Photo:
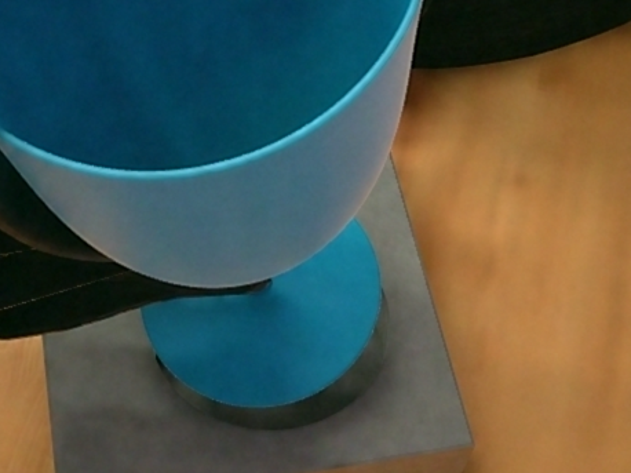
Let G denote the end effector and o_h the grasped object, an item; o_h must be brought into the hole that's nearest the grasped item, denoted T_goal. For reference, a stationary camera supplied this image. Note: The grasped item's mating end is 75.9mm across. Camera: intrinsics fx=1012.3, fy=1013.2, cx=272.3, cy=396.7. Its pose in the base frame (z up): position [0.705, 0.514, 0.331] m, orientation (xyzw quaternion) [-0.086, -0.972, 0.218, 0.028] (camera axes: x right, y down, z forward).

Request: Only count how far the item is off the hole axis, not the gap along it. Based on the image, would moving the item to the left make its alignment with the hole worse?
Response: Yes

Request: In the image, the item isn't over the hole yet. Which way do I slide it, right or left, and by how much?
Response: Right, 3.4 mm

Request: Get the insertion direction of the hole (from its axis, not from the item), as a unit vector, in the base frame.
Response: [0.00, 0.00, -1.00]

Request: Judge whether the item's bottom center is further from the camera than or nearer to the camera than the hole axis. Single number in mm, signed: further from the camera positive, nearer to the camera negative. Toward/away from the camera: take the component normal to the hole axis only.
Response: -0.5

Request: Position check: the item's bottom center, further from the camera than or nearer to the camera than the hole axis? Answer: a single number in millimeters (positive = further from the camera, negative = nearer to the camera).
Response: -0.5

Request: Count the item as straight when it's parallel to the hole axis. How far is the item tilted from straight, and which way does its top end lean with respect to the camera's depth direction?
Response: 12 degrees, top end toward the camera

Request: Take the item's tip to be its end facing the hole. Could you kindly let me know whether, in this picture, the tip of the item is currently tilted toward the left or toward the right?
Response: The tip is tilted toward the right.

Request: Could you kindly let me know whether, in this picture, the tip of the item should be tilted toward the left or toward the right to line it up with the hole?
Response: The tip should be tilted toward the left.

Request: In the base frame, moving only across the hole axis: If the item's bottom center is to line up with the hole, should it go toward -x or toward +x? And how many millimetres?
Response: -x, 3.5 mm

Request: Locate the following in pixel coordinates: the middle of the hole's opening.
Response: [269, 319]

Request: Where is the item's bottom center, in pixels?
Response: [259, 290]

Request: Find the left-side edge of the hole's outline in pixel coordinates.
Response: [149, 317]

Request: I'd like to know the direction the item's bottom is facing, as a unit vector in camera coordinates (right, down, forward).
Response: [0.08, 0.23, 0.97]

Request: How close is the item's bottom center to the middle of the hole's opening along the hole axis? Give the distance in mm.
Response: 19.1 mm

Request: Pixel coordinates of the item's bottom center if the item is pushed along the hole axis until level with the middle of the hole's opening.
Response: [259, 320]
